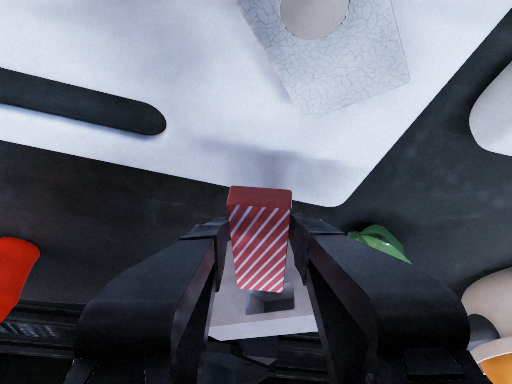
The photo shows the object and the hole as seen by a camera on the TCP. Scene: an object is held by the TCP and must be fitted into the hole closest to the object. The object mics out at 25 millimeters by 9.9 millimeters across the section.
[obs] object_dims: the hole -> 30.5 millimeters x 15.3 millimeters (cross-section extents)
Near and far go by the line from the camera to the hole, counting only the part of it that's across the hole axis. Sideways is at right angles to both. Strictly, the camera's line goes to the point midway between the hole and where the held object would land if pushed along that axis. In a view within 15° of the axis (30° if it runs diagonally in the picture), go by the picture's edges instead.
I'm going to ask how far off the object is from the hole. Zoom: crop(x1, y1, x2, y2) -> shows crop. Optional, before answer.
crop(60, 94, 350, 384)
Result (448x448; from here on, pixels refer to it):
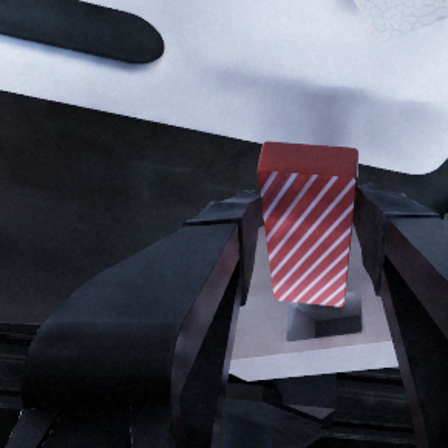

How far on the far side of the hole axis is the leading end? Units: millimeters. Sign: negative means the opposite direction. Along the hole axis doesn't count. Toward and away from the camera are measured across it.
4

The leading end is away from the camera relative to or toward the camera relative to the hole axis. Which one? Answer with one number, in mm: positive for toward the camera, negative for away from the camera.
-4

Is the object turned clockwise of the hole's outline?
Yes.

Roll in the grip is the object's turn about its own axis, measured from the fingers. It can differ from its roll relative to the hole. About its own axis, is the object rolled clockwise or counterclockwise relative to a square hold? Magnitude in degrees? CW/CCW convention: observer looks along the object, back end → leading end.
7° clockwise

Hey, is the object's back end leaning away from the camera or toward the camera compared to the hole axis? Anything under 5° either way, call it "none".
toward

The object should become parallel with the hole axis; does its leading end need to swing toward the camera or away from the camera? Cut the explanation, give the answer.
toward

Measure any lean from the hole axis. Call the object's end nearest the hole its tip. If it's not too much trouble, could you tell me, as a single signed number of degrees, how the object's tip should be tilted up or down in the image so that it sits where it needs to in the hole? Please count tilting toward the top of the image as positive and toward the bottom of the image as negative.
+19°

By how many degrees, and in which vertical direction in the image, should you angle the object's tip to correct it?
19° up

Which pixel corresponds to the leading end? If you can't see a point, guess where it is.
(310, 291)

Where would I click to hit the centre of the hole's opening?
(323, 316)

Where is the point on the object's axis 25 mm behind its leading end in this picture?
(309, 257)

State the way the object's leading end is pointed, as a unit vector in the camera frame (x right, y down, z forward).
[0.02, 0.64, 0.77]

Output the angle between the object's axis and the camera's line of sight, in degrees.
25

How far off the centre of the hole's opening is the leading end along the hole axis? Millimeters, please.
10 mm

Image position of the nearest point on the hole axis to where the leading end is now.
(310, 306)

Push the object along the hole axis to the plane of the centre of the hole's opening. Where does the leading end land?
(323, 301)
